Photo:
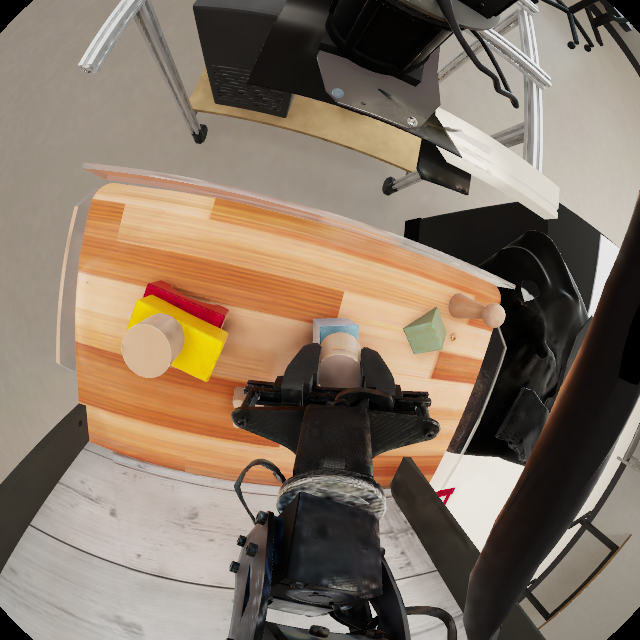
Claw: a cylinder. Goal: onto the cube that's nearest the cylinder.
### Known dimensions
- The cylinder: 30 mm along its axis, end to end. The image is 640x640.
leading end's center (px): [340, 350]
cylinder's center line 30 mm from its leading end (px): [339, 374]
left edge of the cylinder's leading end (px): [319, 349]
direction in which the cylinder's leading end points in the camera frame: [0.08, -0.39, 0.92]
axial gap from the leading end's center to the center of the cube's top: 1.03 cm
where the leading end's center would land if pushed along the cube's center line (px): [336, 346]
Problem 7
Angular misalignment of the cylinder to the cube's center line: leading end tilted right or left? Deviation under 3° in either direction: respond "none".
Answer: right
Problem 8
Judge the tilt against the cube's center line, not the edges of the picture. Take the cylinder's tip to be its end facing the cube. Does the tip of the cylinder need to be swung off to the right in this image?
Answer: No.
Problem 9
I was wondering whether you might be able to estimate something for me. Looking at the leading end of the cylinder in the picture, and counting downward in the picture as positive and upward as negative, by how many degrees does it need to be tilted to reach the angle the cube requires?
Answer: +11.4°
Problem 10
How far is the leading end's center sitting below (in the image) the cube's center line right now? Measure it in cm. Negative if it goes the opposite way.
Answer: 0.06
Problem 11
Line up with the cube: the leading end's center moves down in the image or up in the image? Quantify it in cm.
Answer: up, 0.06 cm
